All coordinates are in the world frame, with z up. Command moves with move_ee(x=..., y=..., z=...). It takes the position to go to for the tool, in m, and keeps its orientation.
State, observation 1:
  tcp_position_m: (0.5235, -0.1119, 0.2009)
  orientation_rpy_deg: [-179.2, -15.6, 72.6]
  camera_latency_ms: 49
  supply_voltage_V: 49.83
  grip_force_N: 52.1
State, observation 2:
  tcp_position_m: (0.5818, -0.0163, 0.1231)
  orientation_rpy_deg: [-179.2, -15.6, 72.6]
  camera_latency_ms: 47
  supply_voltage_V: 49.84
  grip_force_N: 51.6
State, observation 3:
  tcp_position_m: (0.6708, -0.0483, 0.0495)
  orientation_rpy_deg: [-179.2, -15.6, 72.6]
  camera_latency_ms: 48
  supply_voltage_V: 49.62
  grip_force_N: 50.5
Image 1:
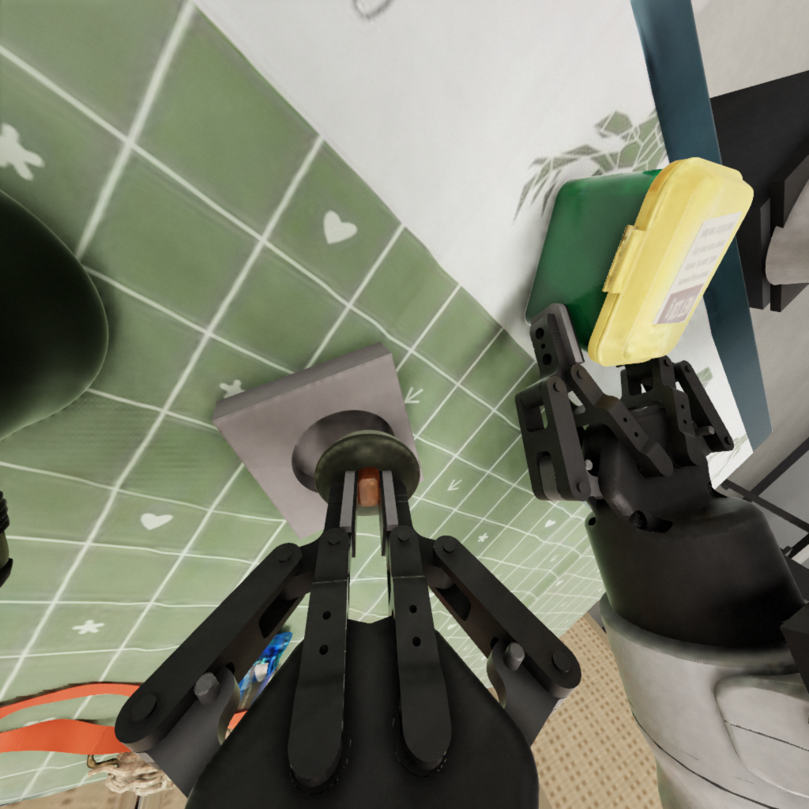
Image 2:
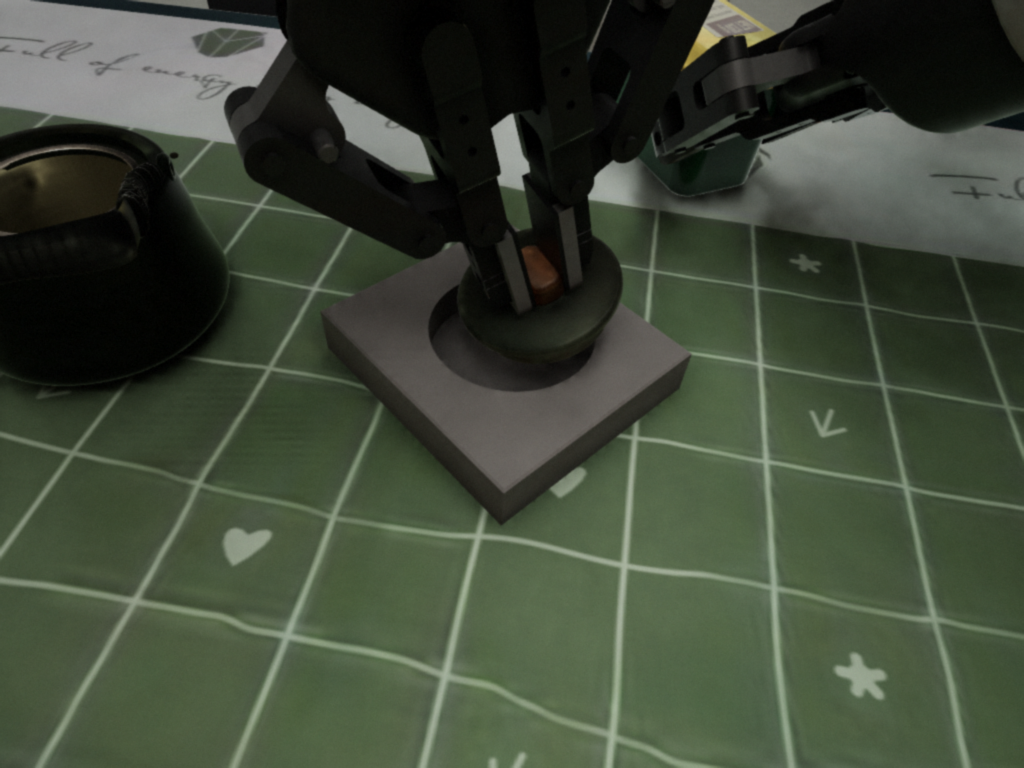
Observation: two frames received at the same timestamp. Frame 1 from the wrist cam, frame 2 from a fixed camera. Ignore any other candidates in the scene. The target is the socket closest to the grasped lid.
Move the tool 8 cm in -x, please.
move_ee(x=0.5908, y=-0.0483, z=0.0495)
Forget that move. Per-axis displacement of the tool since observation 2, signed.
(0.0890, -0.0320, -0.0736)
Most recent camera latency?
48 ms
